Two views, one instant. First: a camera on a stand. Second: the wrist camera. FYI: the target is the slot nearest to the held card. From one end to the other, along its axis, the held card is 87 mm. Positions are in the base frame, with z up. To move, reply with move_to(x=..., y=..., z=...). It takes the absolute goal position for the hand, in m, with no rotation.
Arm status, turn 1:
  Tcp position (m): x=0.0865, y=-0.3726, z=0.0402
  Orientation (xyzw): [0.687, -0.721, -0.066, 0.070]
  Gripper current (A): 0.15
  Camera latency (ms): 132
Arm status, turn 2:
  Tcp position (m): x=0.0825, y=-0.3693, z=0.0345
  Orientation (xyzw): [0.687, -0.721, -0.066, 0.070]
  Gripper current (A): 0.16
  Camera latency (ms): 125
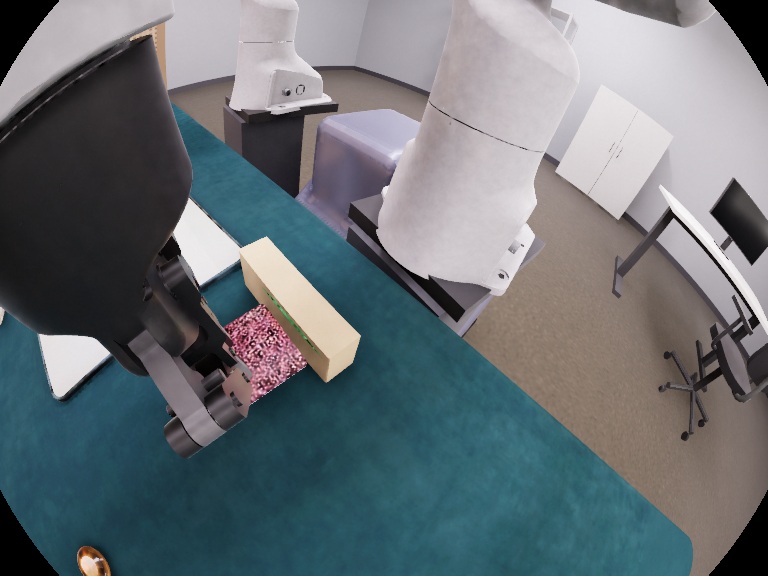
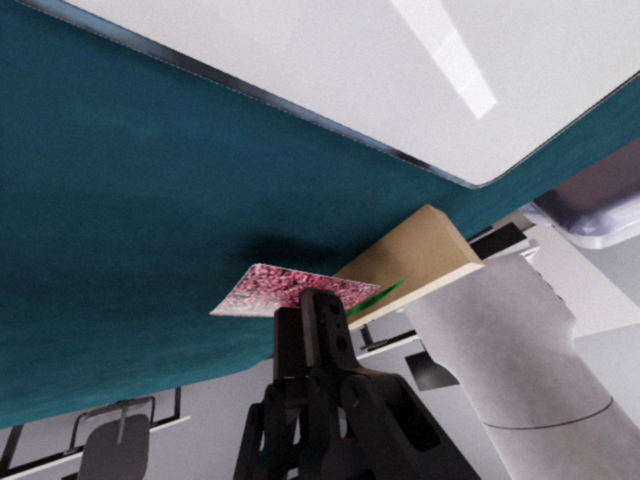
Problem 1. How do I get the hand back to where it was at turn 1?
move_to(x=0.0865, y=-0.3726, z=0.0402)
